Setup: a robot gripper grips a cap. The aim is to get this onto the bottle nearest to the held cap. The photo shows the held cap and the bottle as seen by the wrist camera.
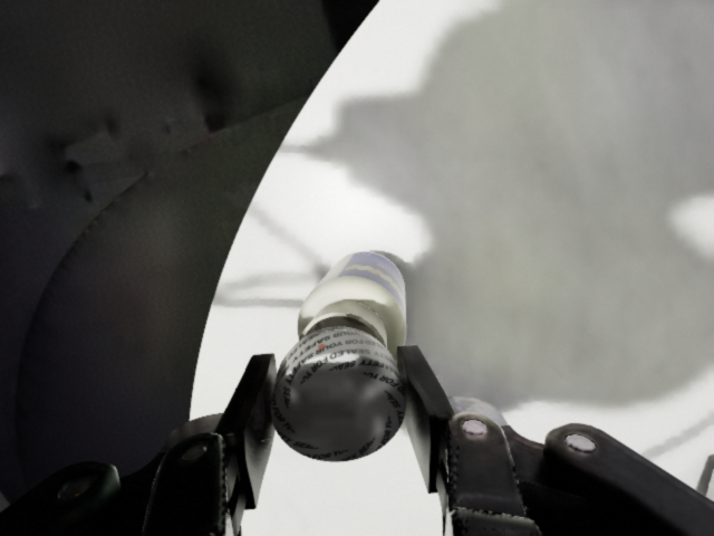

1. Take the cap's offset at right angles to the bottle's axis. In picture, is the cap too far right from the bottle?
Yes
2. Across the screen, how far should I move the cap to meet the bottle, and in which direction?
0.9 mm to the left
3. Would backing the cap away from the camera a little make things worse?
Yes
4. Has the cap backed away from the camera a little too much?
Yes
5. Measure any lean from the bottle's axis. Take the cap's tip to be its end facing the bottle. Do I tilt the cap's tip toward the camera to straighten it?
No.
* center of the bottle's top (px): (341, 355)
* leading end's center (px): (338, 374)
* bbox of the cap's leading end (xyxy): [282, 325, 392, 417]
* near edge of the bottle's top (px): (355, 315)
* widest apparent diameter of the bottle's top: 92 px
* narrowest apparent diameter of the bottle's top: 81 px
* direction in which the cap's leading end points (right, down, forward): [-0.07, -0.34, 0.94]
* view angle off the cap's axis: 37 degrees
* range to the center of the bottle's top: 12.4 cm
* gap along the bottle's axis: 7.3 mm
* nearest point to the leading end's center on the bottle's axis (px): (338, 366)
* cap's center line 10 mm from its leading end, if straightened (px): (332, 391)
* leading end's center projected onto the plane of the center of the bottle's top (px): (341, 363)
